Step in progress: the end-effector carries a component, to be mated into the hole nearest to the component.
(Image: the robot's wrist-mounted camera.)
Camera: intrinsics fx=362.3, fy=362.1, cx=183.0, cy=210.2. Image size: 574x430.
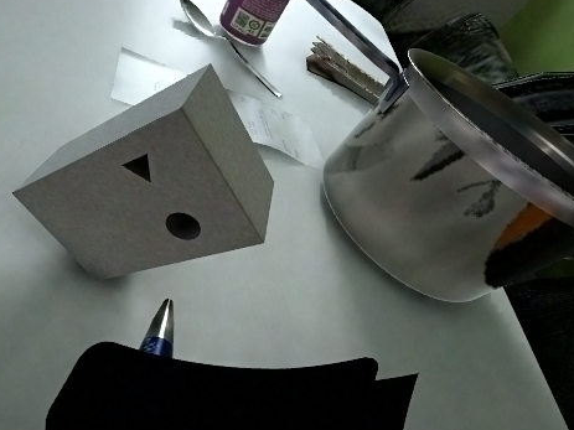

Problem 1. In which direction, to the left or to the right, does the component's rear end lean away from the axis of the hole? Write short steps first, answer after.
Leading end at [168, 301]
10 mm back along its center line: [161, 332]
If it were straight, that would be at [156, 334]
The difference has a component of 3.6 px to the right
At about 4.05 px/mm, that's 3.6 / 4.05 = 0.9 mm
Its rear end leans asin(0.9 / 10) = 5° that way, so its leading end points to the left
Answer: Right
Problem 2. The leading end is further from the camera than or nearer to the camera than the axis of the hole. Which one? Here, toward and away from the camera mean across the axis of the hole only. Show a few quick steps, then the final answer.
Leading end at [168, 301], hole at [182, 226]
Gap along the axis ≈ 34.3 mm
Pushed straight in, it lands at [199, 219]
Its miss has a component of 13.1 px nearer to the camera
Scale that way ≈ 2.06 px/mm
Offset = 13.1 / 2.06 = 6.4 mm
Answer: Nearer
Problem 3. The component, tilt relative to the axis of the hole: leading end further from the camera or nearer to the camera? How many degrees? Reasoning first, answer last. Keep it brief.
If it were straight, the component would be seen about 57° from end-on
It's seen about 49° from end-on
Its rear end leans 57 - 49 = 8° nearer to the camera, so its leading end points further from the camera
Answer: 8° further
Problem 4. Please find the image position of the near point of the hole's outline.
[187, 214]
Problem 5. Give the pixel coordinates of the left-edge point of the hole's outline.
[165, 219]
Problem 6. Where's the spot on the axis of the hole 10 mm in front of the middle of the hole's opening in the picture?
[174, 246]
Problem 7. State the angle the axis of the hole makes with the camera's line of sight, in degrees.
46
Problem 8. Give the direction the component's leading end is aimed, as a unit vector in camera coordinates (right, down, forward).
[0.15, -0.54, 0.82]
